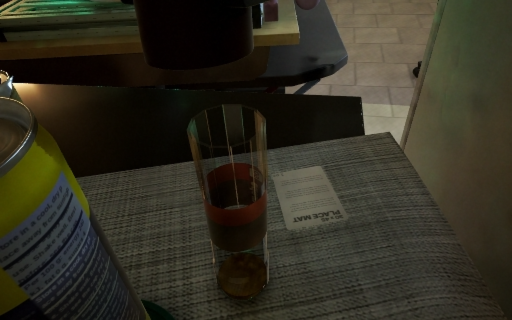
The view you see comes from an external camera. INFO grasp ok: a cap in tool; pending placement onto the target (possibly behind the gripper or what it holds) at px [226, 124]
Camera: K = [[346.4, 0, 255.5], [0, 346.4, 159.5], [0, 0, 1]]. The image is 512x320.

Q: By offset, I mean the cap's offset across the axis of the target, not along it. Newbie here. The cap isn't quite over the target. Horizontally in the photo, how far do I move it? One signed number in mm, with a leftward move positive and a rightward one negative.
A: -5.8 mm
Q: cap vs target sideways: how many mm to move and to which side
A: 5.8 mm, right
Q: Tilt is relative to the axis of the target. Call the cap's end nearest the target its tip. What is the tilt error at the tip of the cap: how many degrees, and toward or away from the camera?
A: 8° toward the camera
